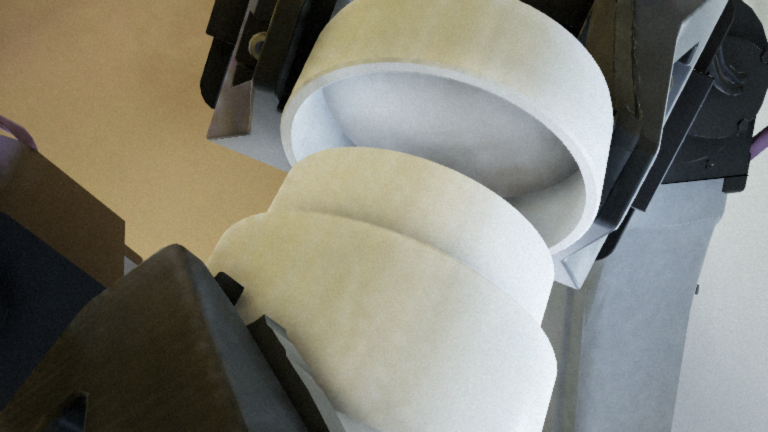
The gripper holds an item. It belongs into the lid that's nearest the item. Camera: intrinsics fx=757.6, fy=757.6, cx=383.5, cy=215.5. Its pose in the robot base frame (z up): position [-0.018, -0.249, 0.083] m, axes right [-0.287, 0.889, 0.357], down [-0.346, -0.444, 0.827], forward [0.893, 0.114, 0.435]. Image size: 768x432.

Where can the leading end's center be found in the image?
(413, 242)
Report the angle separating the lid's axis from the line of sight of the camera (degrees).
56°
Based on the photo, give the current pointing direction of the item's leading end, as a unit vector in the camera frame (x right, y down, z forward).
[0.35, -0.79, 0.50]
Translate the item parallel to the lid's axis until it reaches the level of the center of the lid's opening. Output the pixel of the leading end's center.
(429, 192)
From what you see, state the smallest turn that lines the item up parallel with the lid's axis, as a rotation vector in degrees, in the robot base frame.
[-2, 1, -3]
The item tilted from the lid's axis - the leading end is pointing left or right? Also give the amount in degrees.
right, 4°
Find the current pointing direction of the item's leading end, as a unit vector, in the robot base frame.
[0.62, 0.72, -0.31]
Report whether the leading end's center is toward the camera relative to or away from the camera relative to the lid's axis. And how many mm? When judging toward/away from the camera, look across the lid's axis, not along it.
away, 3 mm
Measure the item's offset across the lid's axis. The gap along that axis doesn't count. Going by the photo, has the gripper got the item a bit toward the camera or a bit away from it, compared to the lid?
A bit away from the camera, 3 mm.
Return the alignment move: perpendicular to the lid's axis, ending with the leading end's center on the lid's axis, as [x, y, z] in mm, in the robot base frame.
[-1.6, 0.5, -1.9]
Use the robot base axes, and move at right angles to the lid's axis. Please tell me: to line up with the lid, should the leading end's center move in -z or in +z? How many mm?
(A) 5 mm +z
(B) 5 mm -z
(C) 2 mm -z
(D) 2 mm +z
C
